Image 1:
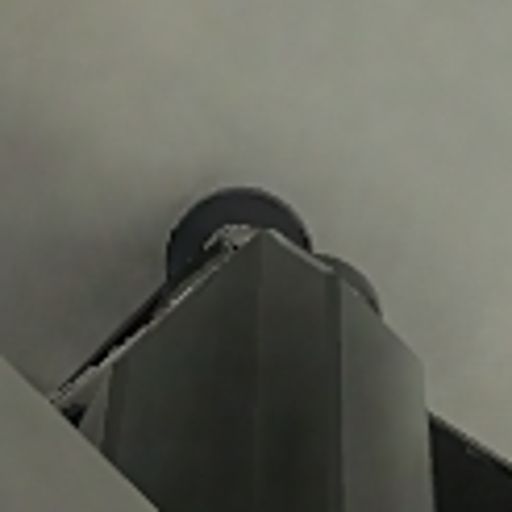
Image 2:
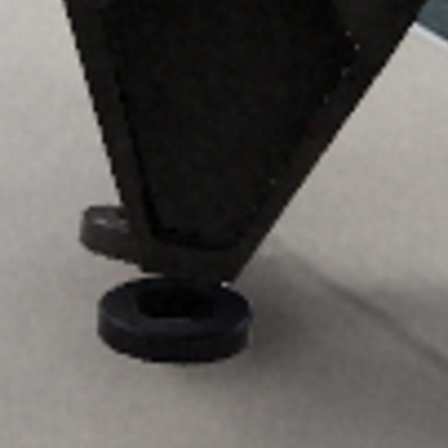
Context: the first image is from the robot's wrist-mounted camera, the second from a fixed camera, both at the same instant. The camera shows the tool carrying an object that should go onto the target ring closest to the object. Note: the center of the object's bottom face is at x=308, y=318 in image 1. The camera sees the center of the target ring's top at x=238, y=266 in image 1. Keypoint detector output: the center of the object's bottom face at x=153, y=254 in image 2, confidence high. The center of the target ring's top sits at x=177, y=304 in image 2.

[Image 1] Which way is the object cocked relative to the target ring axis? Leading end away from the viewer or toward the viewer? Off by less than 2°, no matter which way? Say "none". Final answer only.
toward

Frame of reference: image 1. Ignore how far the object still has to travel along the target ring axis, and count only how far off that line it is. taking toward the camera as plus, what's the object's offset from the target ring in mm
-1.5 mm

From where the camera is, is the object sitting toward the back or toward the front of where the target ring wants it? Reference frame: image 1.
back

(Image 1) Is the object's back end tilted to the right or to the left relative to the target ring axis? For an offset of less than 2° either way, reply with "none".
right
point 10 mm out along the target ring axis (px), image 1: x=223, y=310
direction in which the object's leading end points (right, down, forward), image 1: [0.07, -0.30, 0.95]
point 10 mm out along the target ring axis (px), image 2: x=187, y=153
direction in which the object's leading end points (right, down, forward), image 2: [-0.19, 0.97, 0.11]
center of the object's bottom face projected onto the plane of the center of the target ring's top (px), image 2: x=152, y=271
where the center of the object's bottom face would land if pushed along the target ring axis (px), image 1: x=309, y=312

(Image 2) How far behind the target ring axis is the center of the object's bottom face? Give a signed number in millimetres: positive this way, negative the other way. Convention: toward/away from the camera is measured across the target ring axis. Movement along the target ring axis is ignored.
5.1
